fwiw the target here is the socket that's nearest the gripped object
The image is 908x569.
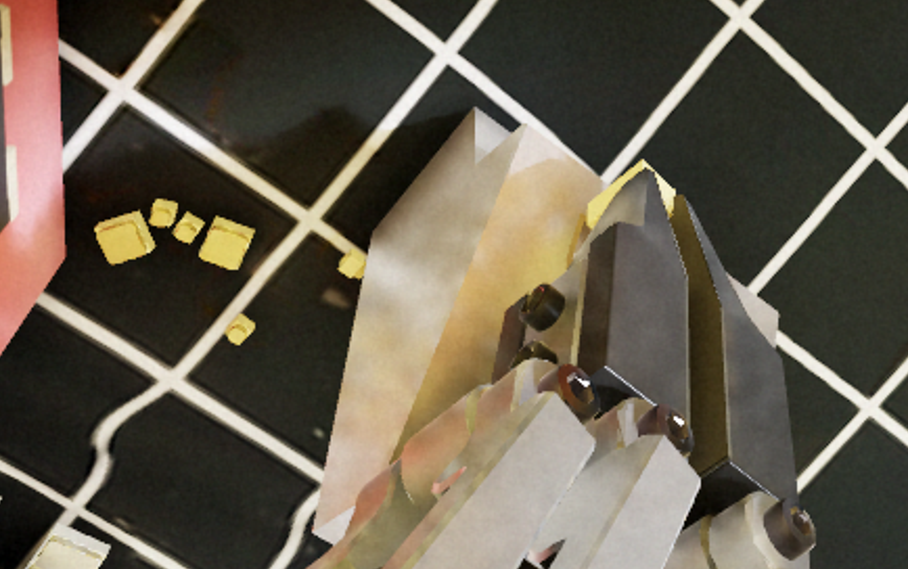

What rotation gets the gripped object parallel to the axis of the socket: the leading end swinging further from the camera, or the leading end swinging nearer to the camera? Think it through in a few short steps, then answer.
If it were straight, the gripped object would be seen about 50° from end-on
It's seen about 68° from end-on
Its back end leans 68 - 50 = 18° further from the camera, so its leading end points nearer to the camera
Final answer: further
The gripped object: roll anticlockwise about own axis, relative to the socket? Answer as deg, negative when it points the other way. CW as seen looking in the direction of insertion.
-1
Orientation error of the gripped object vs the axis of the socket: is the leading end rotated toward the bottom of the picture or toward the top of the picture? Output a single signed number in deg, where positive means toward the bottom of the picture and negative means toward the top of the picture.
3
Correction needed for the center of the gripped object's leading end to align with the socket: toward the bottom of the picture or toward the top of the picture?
down
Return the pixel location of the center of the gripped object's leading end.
[604, 232]
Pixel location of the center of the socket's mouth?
[601, 260]
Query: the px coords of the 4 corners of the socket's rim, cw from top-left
[584, 220], [631, 254], [618, 301], [569, 266]
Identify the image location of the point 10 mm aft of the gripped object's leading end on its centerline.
[652, 194]
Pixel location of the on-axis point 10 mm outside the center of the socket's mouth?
[642, 231]
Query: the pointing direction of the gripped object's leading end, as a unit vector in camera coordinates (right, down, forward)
[-0.75, 0.61, 0.24]
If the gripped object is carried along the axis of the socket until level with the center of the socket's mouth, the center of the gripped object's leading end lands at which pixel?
[587, 244]
